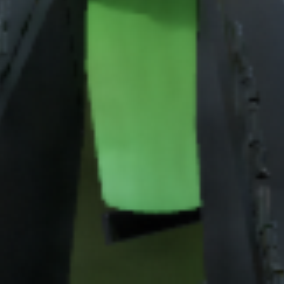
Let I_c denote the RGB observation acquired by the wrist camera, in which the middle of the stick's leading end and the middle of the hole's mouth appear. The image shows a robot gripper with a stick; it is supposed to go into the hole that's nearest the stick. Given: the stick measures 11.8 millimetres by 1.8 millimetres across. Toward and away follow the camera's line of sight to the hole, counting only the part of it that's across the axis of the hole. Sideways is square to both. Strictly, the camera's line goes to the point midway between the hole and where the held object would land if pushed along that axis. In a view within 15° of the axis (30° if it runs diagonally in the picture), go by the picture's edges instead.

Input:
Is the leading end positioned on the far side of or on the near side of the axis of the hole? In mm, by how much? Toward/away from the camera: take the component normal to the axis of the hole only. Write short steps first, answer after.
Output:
Leading end at (156,204), hole at (166,214)
Gap along the axis ≈ 3.8 mm
Pushed straight in, it lands at (162,217)
Its miss has a component of 1.3 px to the near side
Scale that way ≈ 7.96 px/mm
Offset = 1.3 / 7.96 = 0.2 mm
=> Near side, 0.2 mm

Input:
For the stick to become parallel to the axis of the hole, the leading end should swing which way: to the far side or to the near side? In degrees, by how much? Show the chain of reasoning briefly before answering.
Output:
If it were straight, the stick would be seen about 25° from end-on
It's seen about 19° from end-on
Its tail end leans 25 - 19 = 6° to the near side, so its leading end points to the far side
=> Near side, 6°

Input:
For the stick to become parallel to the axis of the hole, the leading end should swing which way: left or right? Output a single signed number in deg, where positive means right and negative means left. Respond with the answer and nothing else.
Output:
6

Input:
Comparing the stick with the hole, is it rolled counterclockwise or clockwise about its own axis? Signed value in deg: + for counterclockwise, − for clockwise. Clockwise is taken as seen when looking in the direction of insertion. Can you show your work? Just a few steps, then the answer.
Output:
Across its leading end, its midline runs from (118,204) to (195,204)
Matched to the hole, that would run from (118,211) to (194,197)
So it's rolled about 11° clockwise
=> -11

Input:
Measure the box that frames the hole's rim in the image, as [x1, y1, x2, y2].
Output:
[107, 186, 225, 242]

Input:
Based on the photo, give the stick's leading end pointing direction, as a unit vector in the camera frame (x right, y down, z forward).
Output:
[0.01, 0.54, 0.84]

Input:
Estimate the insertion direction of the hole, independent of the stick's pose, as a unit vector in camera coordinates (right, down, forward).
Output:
[0.16, 0.59, 0.79]
